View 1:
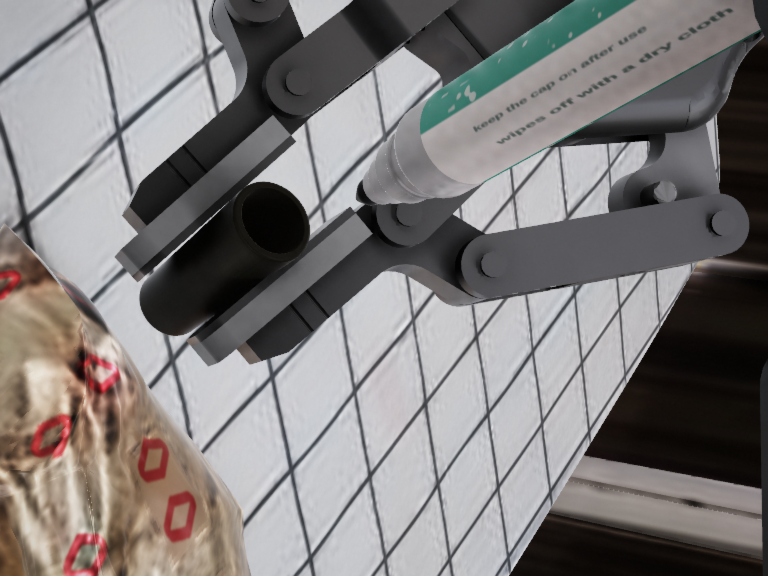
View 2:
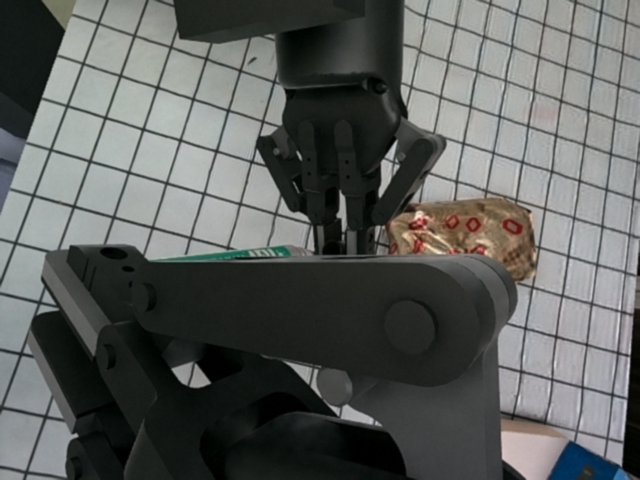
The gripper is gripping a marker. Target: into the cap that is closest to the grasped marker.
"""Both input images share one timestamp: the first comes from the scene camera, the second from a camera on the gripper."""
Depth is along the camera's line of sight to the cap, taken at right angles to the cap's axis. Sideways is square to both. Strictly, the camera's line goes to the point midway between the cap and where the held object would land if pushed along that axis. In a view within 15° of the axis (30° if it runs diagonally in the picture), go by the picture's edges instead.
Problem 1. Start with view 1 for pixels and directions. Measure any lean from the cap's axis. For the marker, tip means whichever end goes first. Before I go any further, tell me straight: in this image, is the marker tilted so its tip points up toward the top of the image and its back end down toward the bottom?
Yes
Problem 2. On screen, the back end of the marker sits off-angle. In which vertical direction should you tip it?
Up
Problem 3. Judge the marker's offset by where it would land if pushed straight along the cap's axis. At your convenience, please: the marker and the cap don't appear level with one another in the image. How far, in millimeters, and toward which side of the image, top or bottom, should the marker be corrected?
Toward the top, 6.3 mm
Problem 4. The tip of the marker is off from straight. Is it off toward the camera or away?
away
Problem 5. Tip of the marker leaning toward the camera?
No
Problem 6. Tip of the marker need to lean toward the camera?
Yes
